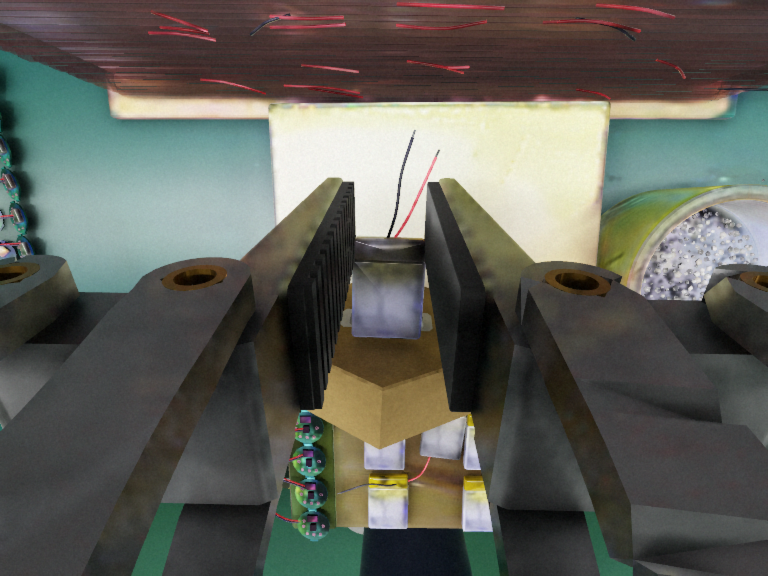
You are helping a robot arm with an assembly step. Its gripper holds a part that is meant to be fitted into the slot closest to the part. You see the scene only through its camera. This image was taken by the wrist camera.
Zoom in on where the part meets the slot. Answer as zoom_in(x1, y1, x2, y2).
zoom_in(190, 80, 550, 440)
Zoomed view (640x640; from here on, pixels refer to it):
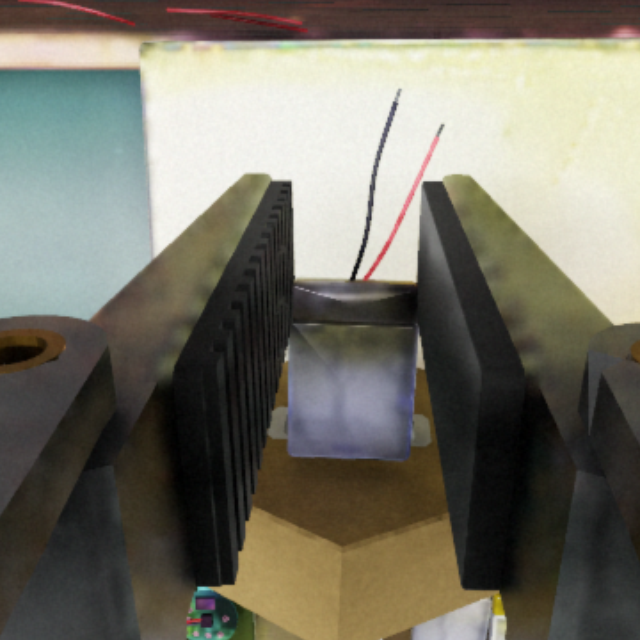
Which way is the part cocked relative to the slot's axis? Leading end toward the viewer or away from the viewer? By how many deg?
8.6° toward
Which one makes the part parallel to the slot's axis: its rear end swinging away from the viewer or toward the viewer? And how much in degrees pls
8.6° toward
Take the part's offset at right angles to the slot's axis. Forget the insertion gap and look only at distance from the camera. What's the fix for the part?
Move it away from the camera.
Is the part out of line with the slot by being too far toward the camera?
Yes
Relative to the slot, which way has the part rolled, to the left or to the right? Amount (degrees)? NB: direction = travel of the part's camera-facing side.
0.7° right
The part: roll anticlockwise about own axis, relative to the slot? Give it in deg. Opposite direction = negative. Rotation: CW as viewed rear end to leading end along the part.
0.7
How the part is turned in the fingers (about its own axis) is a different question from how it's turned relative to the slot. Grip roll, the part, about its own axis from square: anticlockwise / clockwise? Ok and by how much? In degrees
0.2° anticlockwise
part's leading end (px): (348, 454)
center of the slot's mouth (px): (349, 426)
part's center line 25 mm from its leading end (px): (354, 306)
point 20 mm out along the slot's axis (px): (354, 324)
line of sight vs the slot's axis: 58.0°
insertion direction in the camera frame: [-0.04, 0.88, 0.46]
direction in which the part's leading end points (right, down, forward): [-0.04, 0.94, 0.33]
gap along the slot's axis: 2 mm
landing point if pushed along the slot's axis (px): (348, 462)
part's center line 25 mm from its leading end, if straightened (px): (355, 314)
